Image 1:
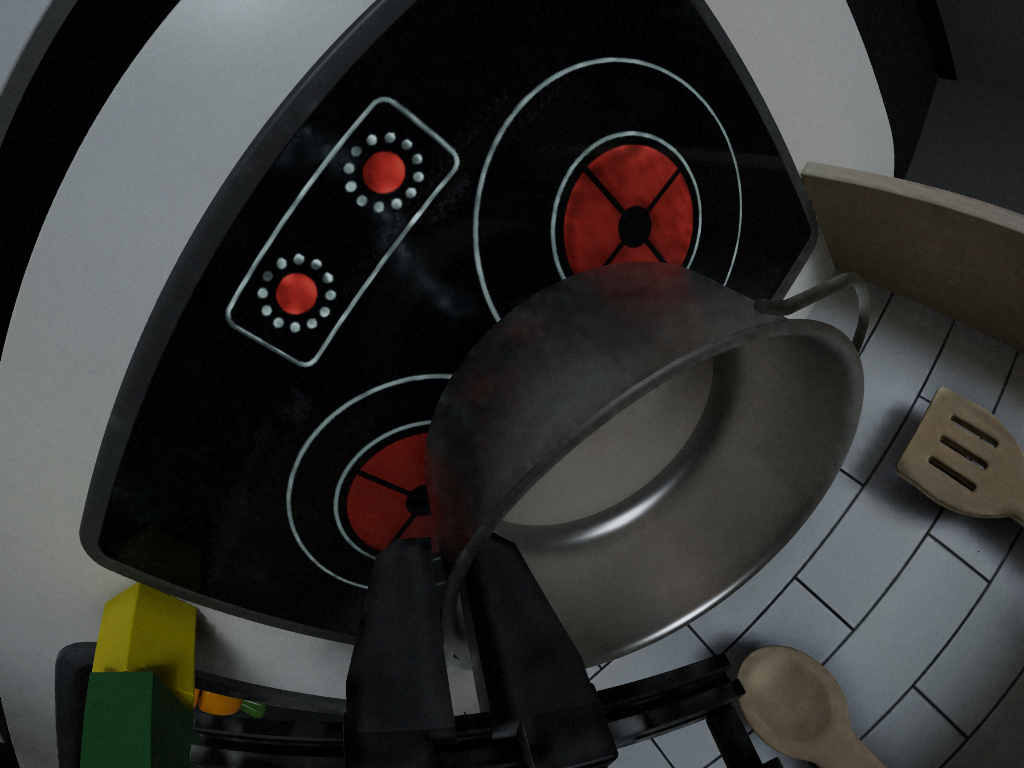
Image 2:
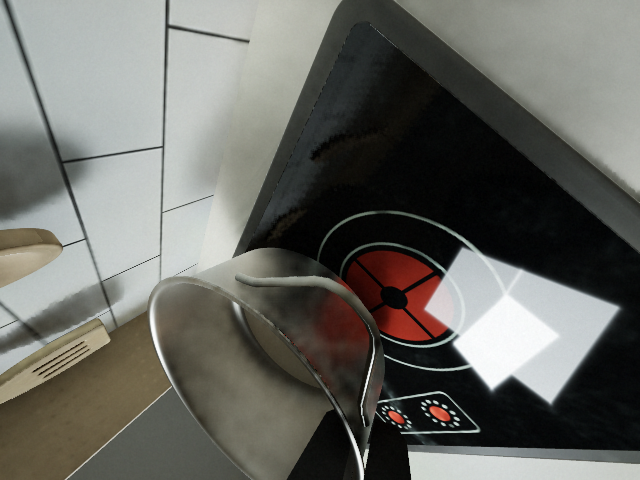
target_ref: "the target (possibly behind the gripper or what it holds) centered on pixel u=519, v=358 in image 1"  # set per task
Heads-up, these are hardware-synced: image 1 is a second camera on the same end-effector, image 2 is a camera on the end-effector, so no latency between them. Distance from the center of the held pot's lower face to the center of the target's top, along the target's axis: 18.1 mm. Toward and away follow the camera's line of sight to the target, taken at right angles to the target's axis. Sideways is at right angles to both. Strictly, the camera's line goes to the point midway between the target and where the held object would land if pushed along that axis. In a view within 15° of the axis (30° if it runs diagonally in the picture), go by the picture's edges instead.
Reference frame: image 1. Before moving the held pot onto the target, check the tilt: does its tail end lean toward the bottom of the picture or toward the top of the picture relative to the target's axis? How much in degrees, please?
8° down
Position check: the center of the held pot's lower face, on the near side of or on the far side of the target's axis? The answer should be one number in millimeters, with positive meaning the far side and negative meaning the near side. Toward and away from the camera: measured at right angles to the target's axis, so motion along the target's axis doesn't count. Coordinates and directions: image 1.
25
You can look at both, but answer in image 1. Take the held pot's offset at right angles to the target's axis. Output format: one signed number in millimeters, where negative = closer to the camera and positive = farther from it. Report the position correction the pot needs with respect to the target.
-25
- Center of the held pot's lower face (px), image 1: [596, 423]
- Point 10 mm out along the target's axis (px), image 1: [533, 371]
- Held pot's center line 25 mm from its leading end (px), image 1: [637, 477]
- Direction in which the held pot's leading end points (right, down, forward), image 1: [-0.33, -0.54, 0.78]
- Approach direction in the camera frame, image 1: [-0.41, -0.42, 0.81]
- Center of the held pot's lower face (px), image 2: [298, 327]
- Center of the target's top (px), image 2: [341, 337]
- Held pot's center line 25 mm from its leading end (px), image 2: [272, 356]
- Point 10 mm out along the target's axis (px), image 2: [333, 348]
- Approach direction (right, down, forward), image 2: [0.55, -0.44, 0.71]
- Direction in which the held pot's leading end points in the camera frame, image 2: [0.49, -0.34, 0.80]
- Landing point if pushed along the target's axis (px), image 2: [315, 308]
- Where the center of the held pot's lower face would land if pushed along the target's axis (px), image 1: [567, 397]
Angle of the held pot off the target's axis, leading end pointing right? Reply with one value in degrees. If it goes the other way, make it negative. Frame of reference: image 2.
-1
